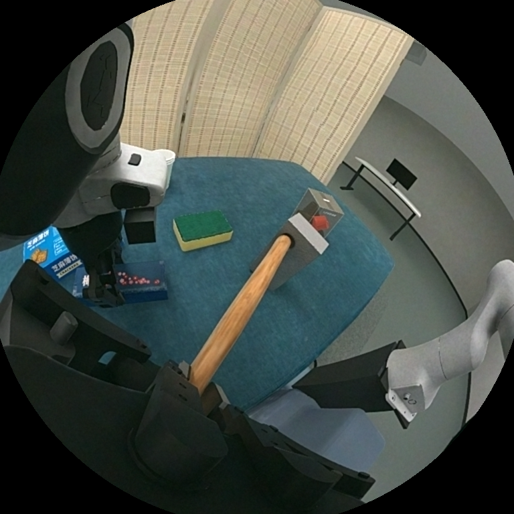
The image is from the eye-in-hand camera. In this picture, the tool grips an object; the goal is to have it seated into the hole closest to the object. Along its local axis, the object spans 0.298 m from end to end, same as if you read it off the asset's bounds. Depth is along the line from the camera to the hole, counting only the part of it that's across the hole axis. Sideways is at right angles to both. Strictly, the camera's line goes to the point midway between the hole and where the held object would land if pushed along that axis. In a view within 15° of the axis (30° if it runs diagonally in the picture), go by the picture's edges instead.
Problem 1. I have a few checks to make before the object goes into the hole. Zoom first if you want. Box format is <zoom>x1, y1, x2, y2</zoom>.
<zoom>220, 190, 320, 290</zoom>
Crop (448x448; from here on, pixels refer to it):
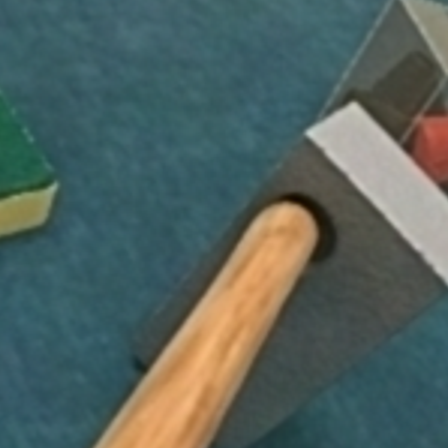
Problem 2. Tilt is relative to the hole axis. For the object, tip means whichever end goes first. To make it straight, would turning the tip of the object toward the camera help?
Yes
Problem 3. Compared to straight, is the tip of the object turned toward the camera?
No
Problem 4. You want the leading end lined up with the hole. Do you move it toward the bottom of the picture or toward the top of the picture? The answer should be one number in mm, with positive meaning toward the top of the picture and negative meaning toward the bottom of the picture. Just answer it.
-3
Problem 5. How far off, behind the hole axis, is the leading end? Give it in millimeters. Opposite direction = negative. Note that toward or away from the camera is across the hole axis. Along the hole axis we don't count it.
1
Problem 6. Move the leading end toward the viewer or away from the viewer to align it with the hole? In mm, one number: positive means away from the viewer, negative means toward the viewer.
-1
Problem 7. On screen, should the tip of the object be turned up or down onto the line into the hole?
down
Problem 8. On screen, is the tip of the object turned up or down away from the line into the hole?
up
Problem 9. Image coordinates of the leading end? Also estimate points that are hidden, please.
(282, 235)
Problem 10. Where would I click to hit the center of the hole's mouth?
(295, 235)
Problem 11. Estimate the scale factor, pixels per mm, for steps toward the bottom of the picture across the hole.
3.0
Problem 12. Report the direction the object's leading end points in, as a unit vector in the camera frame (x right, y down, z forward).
[0.37, -0.48, 0.80]
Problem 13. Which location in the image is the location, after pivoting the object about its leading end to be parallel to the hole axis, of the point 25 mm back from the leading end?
(240, 268)
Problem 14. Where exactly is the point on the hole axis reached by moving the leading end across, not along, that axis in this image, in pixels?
(289, 240)
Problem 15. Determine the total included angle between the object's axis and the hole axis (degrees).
17
